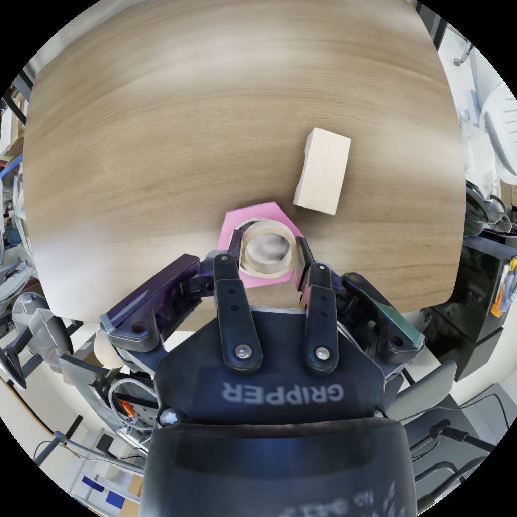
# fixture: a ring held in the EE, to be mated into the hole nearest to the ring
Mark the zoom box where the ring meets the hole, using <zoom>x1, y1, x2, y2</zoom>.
<zoom>170, 170, 320, 320</zoom>
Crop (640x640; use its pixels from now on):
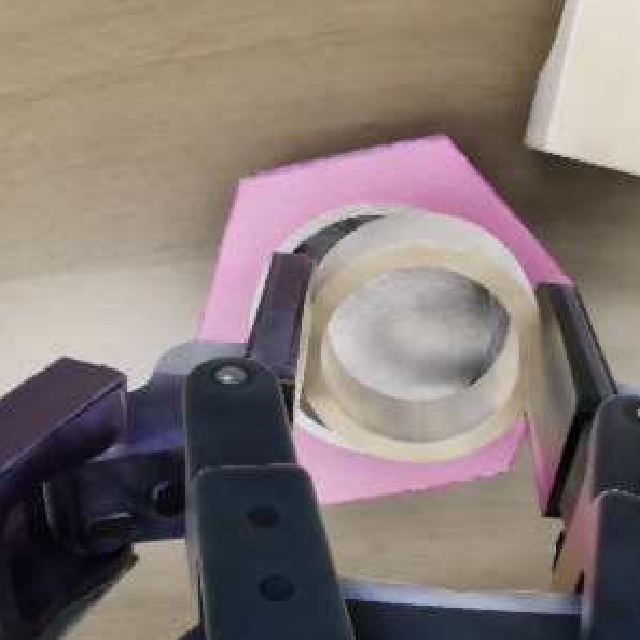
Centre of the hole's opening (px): [379, 331]
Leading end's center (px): [418, 320]
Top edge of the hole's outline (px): [379, 214]
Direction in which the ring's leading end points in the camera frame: [0.02, -0.49, 0.87]

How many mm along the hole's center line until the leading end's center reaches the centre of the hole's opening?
Hard to tell when looking along the axis: probably 0 to 9 mm. A side view would settle it.
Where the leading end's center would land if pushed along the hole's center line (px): [418, 313]

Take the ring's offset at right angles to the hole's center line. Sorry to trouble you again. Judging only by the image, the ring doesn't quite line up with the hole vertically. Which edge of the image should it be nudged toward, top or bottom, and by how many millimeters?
Bottom, 3.4 mm

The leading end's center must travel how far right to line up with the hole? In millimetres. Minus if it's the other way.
-7.2

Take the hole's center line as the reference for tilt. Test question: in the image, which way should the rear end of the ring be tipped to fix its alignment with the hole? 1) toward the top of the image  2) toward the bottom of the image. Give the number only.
1

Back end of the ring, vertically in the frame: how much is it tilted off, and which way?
12.4°, down
